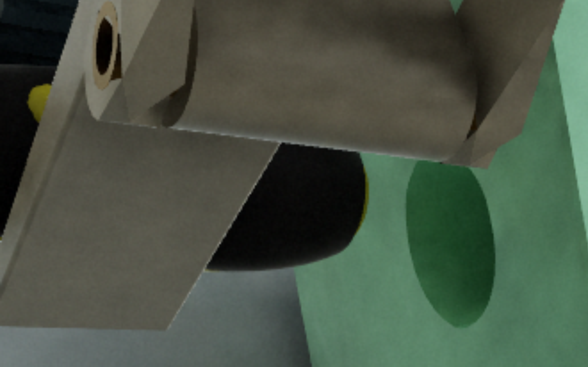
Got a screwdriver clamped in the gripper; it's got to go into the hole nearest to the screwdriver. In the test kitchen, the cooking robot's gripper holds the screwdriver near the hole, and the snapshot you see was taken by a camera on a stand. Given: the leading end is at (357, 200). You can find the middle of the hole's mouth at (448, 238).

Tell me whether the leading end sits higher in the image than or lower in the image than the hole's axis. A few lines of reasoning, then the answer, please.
Leading end at (357, 200), hole at (448, 238)
Gap along the axis ≈ 13.6 mm
Pushed straight in, it lands at (443, 189)
Its miss has a component of 49.1 px toward the top of the picture
Scale that way ≈ 6.86 px/mm
Offset = 49.1 / 6.86 = 7.2 mm
So: higher
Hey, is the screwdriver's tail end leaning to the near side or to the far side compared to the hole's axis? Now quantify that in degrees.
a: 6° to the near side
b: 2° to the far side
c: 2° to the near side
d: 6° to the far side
a
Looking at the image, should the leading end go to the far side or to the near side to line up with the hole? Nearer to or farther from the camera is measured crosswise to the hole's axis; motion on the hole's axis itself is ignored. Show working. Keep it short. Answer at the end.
Leading end at (357, 200), hole at (448, 238)
Gap along the axis ≈ 13.6 mm
Pushed straight in, it lands at (443, 189)
Its miss has a component of 3.1 px to the near side
Scale that way ≈ 3.21 px/mm
Offset = 3.1 / 3.21 = 1.0 mm
So: far side
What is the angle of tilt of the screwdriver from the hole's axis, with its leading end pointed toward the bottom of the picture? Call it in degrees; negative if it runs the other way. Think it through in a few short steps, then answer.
Leading end at (357, 200)
30 mm back along its center line: (144, 170)
If it were straight, that would be at (139, 229)
The difference has a component of 56.2 px toward the top of the picture
At about 8.08 px/mm, that's 56.2 / 8.08 = 7.0 mm
Its tail end leans asin(7.0 / 30) = 13° that way, so its leading end points toward the bottom of the picture
So: 13
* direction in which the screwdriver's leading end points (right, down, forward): [0.77, 0.06, 0.64]
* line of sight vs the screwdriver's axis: 61°
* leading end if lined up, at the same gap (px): (363, 251)
